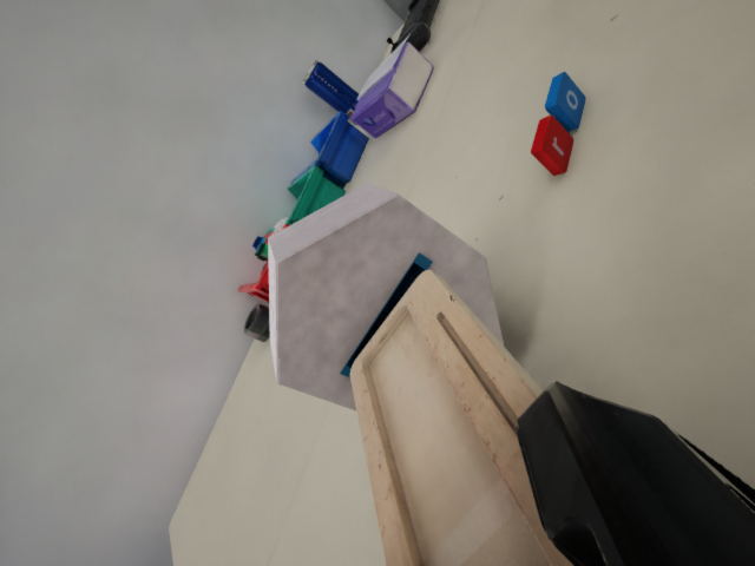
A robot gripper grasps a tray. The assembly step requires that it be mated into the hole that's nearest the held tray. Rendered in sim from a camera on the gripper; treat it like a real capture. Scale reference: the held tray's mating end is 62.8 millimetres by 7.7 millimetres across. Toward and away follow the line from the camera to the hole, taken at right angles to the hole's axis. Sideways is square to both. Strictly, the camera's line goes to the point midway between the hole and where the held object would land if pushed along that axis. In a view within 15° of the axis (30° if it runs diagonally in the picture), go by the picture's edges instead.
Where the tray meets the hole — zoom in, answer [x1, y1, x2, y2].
[240, 116, 690, 566]
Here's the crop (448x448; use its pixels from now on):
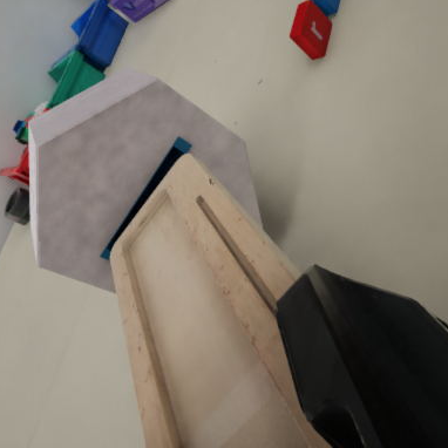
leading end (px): (151, 205)
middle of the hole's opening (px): (145, 201)
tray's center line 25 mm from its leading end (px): (164, 235)
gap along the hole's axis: 15.7 mm
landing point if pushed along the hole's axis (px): (140, 192)
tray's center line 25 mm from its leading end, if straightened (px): (173, 232)

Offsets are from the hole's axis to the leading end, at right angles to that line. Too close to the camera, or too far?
Too close.

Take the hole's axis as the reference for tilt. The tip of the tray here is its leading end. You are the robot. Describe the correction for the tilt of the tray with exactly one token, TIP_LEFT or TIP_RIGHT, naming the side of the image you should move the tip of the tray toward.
TIP_LEFT

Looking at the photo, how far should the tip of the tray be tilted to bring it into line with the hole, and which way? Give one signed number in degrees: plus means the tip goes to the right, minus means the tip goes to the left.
-8°
